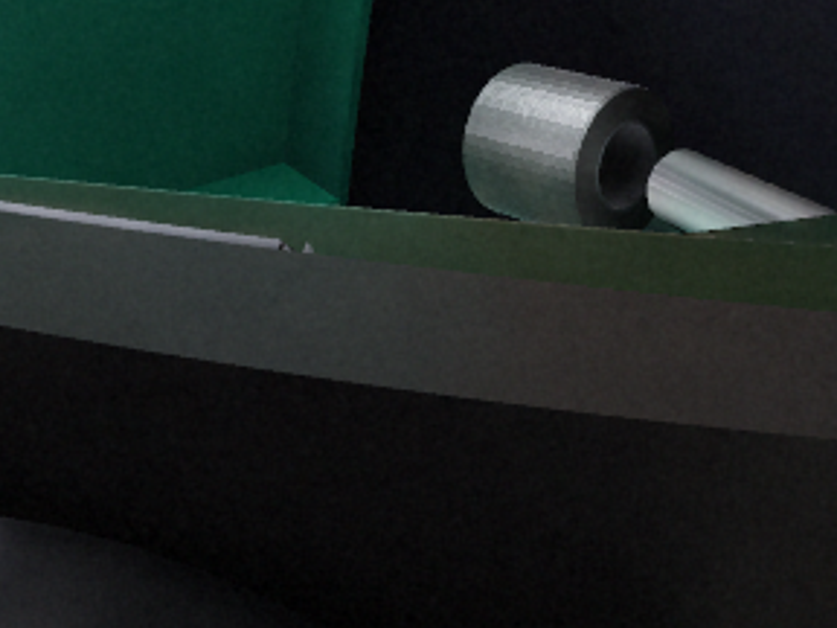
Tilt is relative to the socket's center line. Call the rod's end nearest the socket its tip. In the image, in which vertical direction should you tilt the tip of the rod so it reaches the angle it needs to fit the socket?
Down

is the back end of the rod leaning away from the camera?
no

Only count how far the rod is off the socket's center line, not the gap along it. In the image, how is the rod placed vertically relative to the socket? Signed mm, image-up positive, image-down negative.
-1 mm

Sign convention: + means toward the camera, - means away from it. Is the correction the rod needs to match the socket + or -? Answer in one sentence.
The correction is +.

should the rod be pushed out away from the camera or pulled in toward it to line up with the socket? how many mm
pulled in toward the camera, 2 mm
